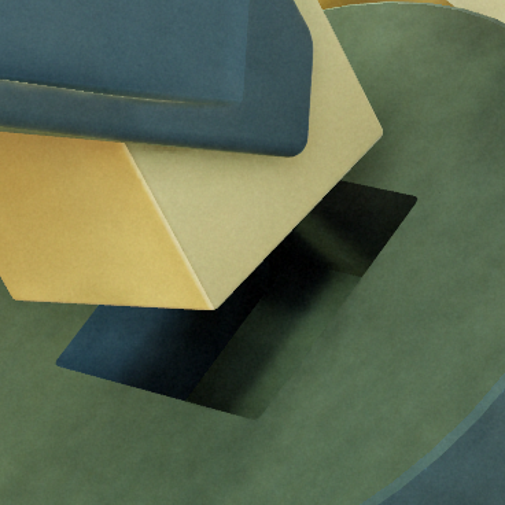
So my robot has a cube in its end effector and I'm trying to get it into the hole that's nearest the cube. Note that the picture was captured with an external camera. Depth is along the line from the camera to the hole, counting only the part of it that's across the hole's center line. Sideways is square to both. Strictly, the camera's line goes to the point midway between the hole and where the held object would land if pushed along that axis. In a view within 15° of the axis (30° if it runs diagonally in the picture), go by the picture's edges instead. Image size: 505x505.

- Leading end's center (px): [199, 218]
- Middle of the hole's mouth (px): [235, 281]
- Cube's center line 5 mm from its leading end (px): [178, 178]
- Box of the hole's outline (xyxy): [52, 153, 420, 421]
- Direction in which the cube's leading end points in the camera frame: [0.38, 0.81, 0.45]
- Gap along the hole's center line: 11.3 mm
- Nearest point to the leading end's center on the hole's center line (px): [183, 209]
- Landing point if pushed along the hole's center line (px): [251, 290]
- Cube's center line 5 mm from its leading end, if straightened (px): [176, 185]

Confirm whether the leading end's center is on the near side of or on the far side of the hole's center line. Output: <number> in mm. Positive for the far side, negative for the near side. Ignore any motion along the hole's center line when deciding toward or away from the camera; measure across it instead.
-2.7

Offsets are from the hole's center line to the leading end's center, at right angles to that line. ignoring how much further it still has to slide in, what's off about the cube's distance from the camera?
it's too close

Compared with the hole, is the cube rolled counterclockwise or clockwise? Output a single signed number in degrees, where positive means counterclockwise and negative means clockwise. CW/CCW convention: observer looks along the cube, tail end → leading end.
5

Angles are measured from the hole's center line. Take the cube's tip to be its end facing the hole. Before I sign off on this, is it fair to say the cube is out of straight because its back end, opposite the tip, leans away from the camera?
Yes

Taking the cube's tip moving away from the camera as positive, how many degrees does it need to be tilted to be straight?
11°

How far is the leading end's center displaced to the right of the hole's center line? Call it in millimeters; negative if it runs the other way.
0.8

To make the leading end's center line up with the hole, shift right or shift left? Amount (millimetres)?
0.8 mm left

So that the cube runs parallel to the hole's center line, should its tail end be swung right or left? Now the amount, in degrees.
7 deg left

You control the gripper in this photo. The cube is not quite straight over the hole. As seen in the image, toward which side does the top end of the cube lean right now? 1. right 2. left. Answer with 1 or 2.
1
